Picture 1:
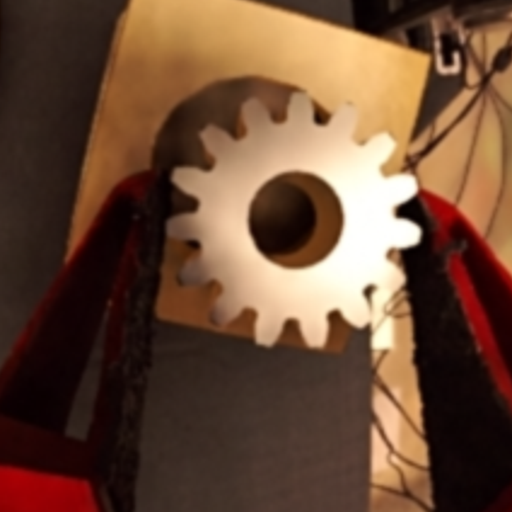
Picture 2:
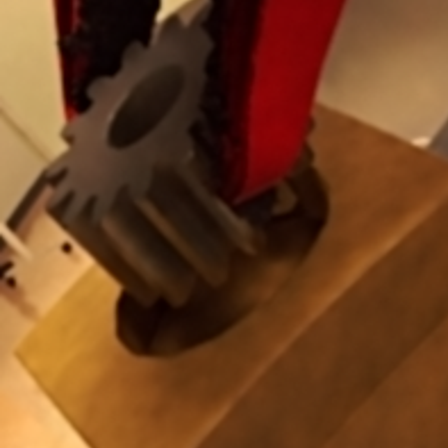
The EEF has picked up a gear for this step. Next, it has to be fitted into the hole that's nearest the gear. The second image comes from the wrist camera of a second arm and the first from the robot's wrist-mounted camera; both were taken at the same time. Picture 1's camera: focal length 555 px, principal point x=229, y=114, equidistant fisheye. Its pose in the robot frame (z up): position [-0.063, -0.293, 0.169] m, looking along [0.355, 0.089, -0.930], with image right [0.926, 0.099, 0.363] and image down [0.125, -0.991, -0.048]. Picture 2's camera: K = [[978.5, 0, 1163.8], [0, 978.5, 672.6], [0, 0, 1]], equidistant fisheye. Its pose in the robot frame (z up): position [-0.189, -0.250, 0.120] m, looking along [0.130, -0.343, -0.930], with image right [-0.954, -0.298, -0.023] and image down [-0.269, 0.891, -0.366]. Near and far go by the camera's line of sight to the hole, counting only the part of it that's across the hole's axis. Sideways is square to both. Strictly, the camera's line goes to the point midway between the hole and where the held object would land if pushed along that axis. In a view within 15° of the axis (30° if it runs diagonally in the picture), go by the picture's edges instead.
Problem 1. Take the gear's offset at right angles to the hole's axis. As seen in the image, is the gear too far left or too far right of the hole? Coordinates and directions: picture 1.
Too far right
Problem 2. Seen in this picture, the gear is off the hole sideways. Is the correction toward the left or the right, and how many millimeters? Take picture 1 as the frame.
Toward the left, 6 mm
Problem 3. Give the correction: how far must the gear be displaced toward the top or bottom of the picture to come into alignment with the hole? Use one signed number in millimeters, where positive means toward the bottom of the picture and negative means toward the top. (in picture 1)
-7 mm
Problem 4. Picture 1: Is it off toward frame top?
No
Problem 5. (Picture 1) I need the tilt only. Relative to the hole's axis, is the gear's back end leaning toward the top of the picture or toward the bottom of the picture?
Up
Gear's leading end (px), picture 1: x=279, y=218
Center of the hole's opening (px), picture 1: x=250, y=180
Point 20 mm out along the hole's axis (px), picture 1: x=262, y=200
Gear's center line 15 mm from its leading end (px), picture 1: x=288, y=219
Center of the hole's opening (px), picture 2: x=218, y=251
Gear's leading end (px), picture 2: x=213, y=196
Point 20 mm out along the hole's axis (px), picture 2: x=174, y=161
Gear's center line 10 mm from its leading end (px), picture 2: x=187, y=162
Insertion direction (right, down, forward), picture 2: [-0.28, 0.39, 0.87]
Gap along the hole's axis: 5 mm
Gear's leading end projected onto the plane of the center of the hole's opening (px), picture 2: x=224, y=219
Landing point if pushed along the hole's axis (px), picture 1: x=275, y=212
